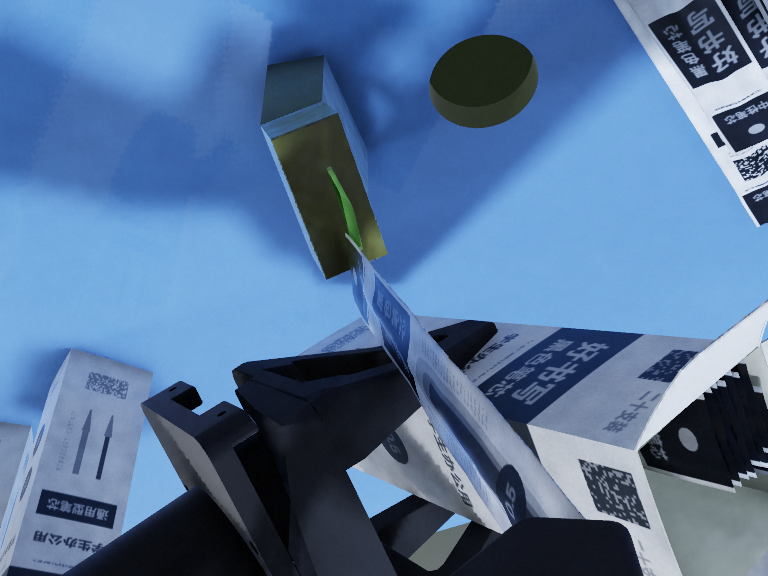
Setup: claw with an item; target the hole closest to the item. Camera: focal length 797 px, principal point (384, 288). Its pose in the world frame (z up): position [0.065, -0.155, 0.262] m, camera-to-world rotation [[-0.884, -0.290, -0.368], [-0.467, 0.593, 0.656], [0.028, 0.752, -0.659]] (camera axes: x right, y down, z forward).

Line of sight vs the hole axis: 20°
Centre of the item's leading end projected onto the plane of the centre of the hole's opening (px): (347, 264)

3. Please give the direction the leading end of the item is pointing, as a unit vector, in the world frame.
[-0.04, 0.54, -0.84]

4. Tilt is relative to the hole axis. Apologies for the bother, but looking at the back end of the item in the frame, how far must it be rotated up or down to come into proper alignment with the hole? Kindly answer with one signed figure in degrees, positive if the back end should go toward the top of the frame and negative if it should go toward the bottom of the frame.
-3°

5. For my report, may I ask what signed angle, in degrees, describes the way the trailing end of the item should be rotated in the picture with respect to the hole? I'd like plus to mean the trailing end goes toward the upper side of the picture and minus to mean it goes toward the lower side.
-3°
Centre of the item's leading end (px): (350, 269)
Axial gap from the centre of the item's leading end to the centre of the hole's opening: 5.1 mm
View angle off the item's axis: 20°

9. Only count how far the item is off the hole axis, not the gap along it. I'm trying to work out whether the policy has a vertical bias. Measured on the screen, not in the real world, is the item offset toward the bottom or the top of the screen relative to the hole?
Bottom

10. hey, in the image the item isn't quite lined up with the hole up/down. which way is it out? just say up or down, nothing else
down

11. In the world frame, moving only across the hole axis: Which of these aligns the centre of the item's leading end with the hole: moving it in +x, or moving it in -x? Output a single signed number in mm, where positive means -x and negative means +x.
-7.5

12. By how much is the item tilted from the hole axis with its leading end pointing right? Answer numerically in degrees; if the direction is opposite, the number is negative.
1
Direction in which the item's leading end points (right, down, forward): [-0.24, -0.30, 0.92]

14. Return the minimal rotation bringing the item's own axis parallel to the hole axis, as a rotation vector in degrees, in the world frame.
[-2, -2, -1]
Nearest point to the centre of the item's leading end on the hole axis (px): (350, 212)
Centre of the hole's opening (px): (346, 208)

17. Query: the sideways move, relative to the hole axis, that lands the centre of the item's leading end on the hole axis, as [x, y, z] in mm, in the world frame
[7.5, -15.3, -9.0]
